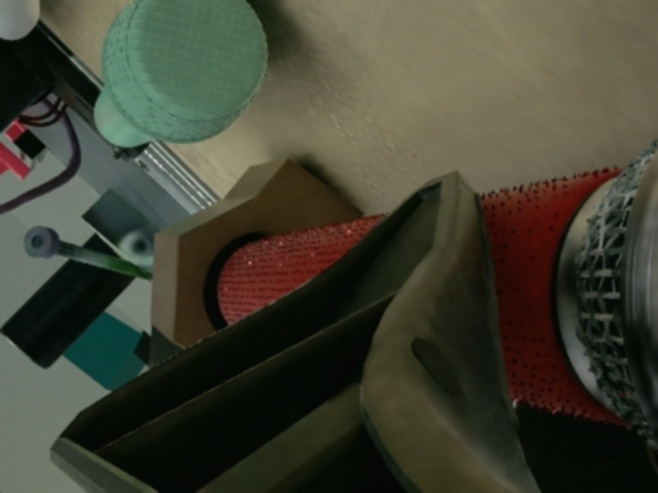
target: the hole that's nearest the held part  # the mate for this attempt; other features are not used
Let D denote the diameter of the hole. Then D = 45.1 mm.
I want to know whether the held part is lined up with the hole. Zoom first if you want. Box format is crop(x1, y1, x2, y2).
crop(120, 200, 360, 440)
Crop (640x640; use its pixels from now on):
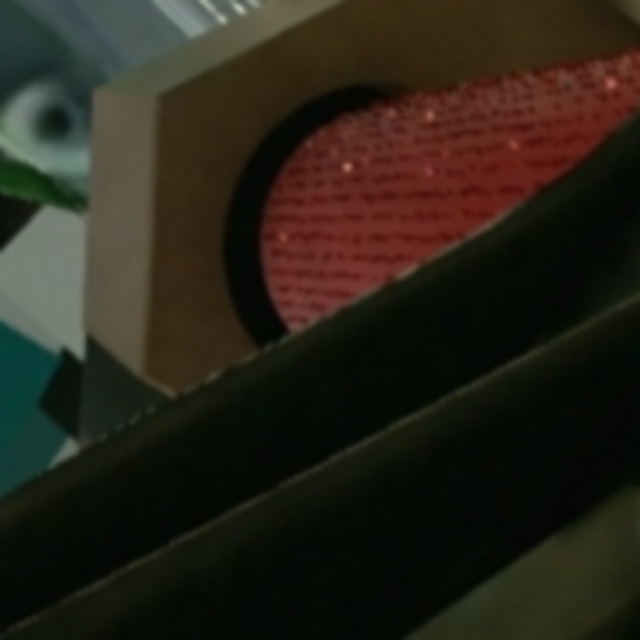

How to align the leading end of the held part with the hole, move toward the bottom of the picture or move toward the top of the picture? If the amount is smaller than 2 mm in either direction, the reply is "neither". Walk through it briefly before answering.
Leading end at (392, 242), hole at (382, 243)
Gap along the axis ≈ 2.3 mm
Pushed straight in, it lands at (387, 240)
Its miss has a component of 3.8 px toward the top of the picture
Scale that way ≈ 7.16 px/mm
Offset = 3.8 / 7.16 = 0.5 mm
Answer: neither

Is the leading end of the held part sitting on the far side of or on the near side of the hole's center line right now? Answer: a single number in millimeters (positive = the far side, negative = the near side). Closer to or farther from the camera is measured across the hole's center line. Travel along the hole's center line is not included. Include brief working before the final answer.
Leading end at (392, 242), hole at (382, 243)
Gap along the axis ≈ 2.3 mm
Pushed straight in, it lands at (387, 240)
Its miss has a component of 3.8 px to the far side
Scale that way ≈ 6.79 px/mm
Offset = 3.8 / 6.79 = 0.6 mm
Answer: 0.6

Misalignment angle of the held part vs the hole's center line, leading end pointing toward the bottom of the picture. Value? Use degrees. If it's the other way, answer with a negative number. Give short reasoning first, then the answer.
Leading end at (392, 242)
10 mm back along its center line: (414, 242)
If it were straight, that would be at (414, 249)
The difference has a component of 6.4 px toward the top of the picture
At about 7.46 px/mm, that's 6.4 / 7.46 = 0.9 mm
Its tail end leans asin(0.9 / 10) = 5° that way, so its leading end points toward the bottom of the picture
Answer: 5
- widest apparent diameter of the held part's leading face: 272 px
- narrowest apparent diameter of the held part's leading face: 258 px
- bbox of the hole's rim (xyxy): [223, 82, 532, 402]
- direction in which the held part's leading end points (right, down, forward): [-0.38, 0.05, 0.92]
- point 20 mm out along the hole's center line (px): (427, 257)
